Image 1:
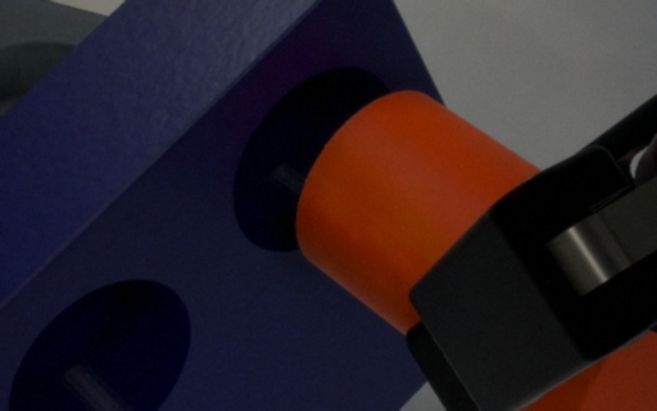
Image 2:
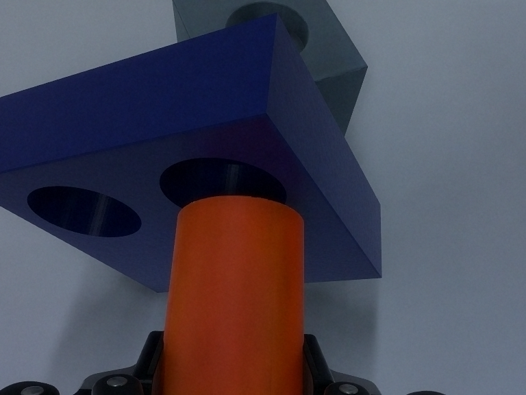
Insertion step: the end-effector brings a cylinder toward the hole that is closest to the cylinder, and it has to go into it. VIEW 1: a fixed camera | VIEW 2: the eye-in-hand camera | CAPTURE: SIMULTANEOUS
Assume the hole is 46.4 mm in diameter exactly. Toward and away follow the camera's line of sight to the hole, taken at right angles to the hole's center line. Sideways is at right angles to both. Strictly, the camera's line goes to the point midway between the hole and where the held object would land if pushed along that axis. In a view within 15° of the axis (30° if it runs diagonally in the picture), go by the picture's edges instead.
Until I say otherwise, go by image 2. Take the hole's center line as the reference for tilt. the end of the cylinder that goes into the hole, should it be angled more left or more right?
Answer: right
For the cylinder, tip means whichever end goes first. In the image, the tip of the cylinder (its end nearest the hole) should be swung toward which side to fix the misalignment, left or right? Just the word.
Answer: right
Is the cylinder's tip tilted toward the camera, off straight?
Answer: Yes.
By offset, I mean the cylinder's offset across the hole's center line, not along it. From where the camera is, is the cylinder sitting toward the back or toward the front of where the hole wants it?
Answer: back
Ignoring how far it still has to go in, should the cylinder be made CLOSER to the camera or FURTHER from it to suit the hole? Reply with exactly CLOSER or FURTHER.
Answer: CLOSER
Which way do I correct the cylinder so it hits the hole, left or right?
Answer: left
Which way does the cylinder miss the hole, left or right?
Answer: right
